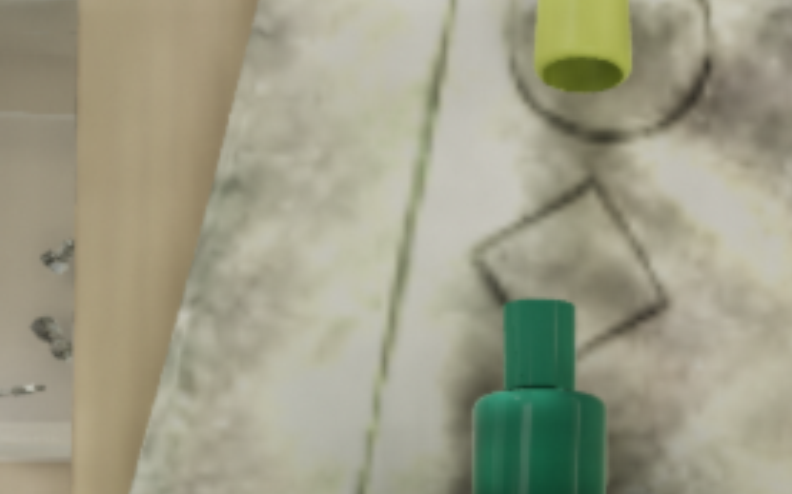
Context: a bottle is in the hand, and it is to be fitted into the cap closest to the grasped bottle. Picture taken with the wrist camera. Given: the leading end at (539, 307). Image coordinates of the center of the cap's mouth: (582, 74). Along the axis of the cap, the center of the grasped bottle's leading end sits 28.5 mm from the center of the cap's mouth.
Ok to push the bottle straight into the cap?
Not yet. Shift the bottle 0.50 cm right and 0.18 cm away from the camera. Then push it straight in.
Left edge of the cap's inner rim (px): (542, 73)
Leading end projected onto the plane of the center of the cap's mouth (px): (541, 67)
